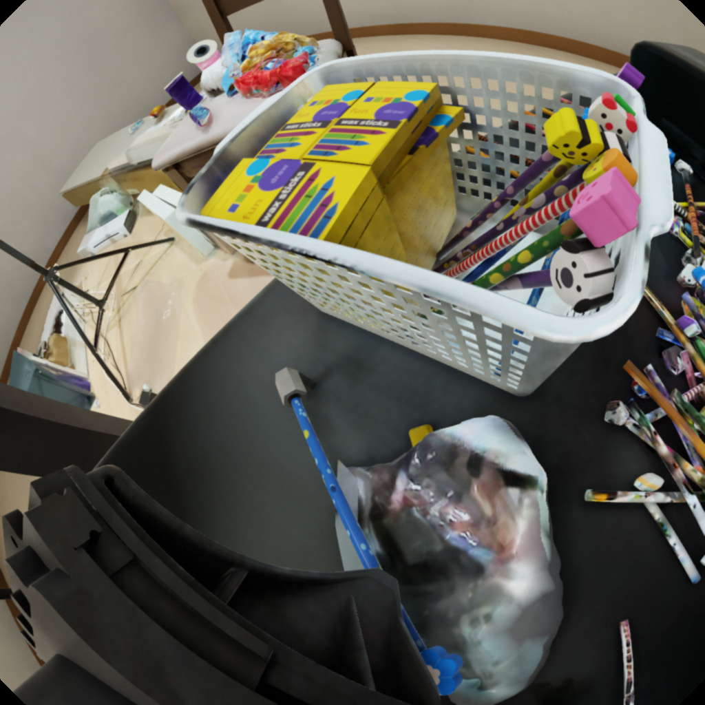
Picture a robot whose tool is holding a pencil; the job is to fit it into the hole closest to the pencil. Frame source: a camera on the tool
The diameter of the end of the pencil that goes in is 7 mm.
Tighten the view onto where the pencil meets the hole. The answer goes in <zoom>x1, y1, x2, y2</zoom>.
<zoom>250, 360, 350, 460</zoom>
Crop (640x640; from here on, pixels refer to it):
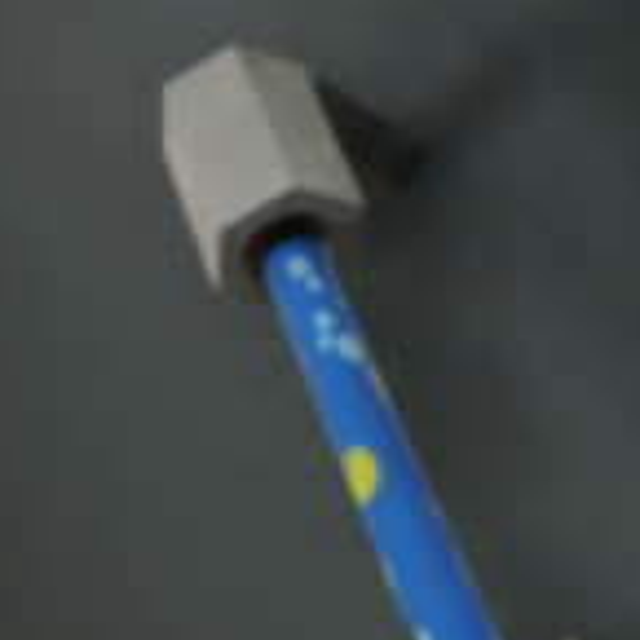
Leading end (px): [294, 263]
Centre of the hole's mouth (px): [291, 250]
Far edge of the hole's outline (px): [304, 281]
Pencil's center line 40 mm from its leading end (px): [401, 514]
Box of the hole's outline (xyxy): [243, 213, 337, 285]
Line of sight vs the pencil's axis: 40.3°
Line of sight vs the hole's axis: 46.8°
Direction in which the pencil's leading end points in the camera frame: [-0.38, -0.48, 0.79]
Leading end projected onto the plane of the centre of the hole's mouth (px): [289, 251]
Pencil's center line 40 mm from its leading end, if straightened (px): [414, 542]
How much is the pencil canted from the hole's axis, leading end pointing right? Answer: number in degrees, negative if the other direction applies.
0.1
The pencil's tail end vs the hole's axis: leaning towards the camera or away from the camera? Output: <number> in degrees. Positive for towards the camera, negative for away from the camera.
6.9
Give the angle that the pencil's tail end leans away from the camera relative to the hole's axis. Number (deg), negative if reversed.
-6.9
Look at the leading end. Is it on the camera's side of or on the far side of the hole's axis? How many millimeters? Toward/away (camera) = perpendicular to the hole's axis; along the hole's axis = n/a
0.0 mm
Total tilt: 6.9°
